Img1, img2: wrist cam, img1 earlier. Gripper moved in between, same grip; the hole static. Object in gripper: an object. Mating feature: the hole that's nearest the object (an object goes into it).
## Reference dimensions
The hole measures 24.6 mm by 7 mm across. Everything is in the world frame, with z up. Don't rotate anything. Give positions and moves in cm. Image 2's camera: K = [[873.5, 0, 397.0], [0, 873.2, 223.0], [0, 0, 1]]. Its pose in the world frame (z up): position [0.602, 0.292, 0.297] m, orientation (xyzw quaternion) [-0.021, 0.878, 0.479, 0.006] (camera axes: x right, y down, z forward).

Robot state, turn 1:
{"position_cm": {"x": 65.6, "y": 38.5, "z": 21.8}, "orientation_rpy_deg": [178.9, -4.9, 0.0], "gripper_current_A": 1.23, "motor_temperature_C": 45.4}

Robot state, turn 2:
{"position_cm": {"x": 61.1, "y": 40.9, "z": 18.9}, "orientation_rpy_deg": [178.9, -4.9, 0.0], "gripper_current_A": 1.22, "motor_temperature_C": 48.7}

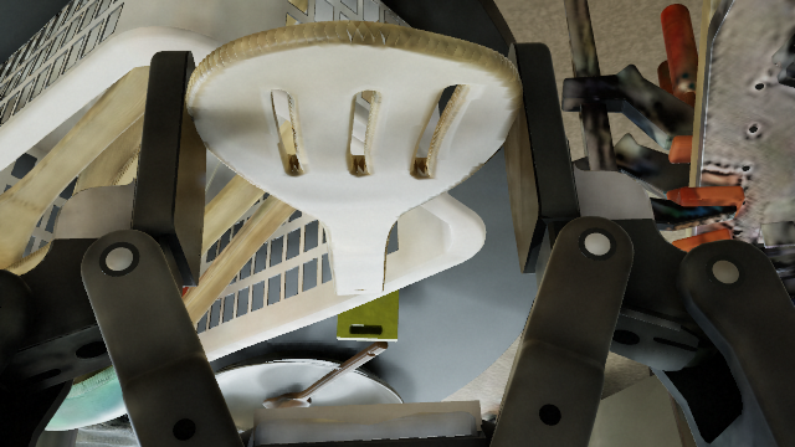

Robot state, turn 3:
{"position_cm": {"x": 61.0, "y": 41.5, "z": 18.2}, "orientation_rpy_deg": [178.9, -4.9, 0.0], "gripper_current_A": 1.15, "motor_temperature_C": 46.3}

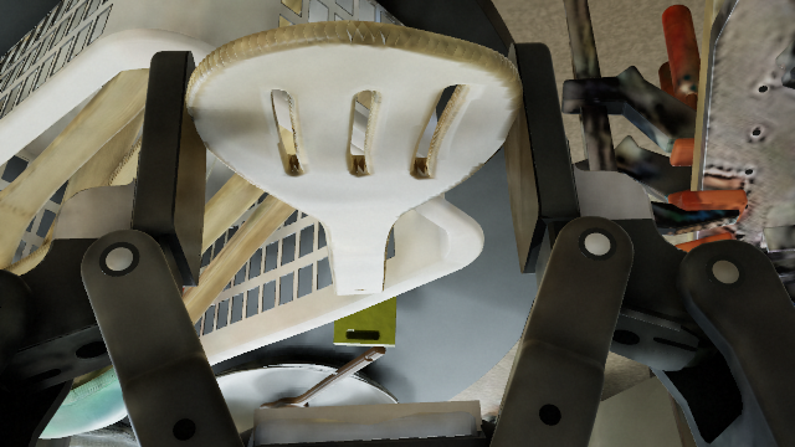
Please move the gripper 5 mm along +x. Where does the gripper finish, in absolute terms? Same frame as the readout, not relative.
{"x": 61.5, "y": 41.5, "z": 18.2}
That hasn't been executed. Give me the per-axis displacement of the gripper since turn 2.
{"x": -0.1, "y": 0.6, "z": -0.7}
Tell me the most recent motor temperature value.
46.3 C
